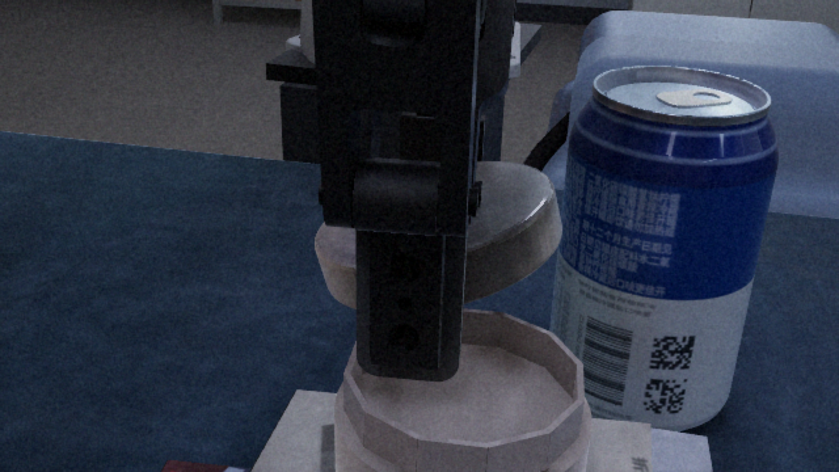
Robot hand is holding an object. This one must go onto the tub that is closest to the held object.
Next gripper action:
Swing the object's top 15° right, pivoting on its lower end. Move the object 0.006 m right and 0.033 m closer to the camera. Then slide it straight on.
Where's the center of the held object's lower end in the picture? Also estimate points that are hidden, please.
(443, 254)
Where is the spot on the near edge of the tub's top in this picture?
(463, 446)
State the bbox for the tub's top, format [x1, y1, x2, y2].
[345, 307, 585, 444]
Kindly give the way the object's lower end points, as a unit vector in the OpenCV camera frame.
[0.24, 0.89, 0.39]
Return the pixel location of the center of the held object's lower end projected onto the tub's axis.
(467, 327)
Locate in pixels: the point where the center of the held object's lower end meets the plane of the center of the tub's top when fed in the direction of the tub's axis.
(442, 291)
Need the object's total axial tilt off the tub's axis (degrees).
16°
